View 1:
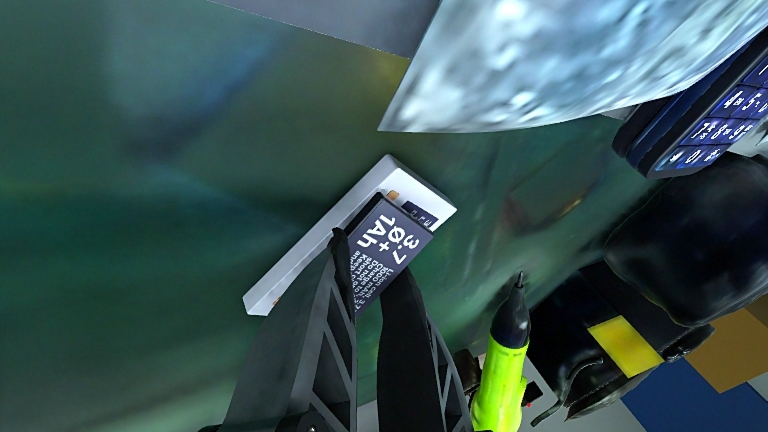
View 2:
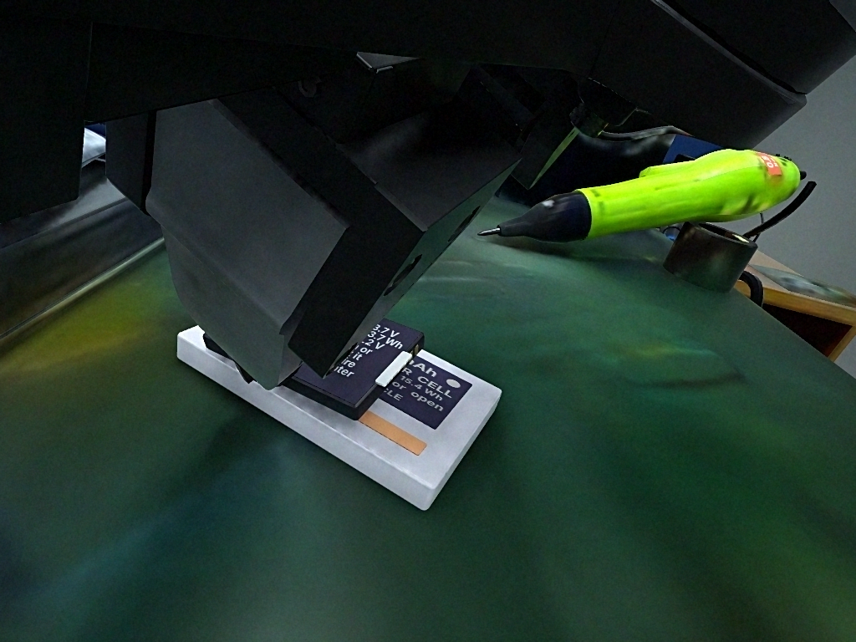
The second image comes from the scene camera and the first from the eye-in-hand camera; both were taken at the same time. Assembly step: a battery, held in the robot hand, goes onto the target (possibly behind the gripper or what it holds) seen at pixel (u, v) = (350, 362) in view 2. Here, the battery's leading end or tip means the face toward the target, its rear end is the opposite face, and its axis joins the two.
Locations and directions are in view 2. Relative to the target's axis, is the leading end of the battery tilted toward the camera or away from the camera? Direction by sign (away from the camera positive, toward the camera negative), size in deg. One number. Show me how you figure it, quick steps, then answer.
Leading end at [316, 347]
10 mm back along its center line: [312, 319]
If it were straight, that would be at [322, 316]
The difference has a component of 2.8 px toward the camera
At about 1.9 px/mm, that's 2.8 / 1.9 = 1.5 mm
Its rear end leans asin(1.5 / 10) = 9° that way, so its leading end points away from the camera
Answer: 9
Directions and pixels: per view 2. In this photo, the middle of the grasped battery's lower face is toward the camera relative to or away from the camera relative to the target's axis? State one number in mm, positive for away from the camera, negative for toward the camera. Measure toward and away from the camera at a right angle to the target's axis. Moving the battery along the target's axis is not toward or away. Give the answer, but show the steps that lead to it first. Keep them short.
View 2: leading end at [316, 347], target at [350, 362]
View 1: leading end at [360, 260], target at [358, 259]
Let g be the gap along the axis, d the offset away from view 2's camera, and s the offset to the right in view 2
s ≈ -10.3 mm
In view 2 it looks 2.1 mm out along the axis: 0.82 g + 0.57 d + 0.02 s = 2.1
In view 1 it looks 0.4 mm across the axis (right is positive): 0.83 d - 0.55 s = 0.4
Solving: g = 7.2 mm, d = -6.3 mm
Answer: -6.3
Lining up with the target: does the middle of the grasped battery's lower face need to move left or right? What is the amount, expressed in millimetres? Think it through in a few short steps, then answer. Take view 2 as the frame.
Leading end at [316, 347], target at [350, 362]
Gap along the axis ≈ 7.3 mm
Pushed straight on, it lands at [312, 368]
Its miss has a component of 35.7 px left
Scale that way ≈ 3.47 px/mm
Offset = 35.7 / 3.47 = 10.3 mm
Answer: Right, 10.3 mm
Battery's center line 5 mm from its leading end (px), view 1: [365, 268]
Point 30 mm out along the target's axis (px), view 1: [392, 321]
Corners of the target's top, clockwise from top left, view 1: [245, 315], [399, 166], [459, 210], [332, 321]
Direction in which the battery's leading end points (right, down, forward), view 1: [-0.40, -0.52, 0.76]
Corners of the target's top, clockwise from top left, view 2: [173, 332], [298, 283], [505, 389], [435, 490]
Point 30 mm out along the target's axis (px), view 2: [370, 273]
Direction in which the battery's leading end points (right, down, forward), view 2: [-0.02, 0.79, 0.61]
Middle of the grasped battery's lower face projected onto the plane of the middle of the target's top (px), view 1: [352, 246]
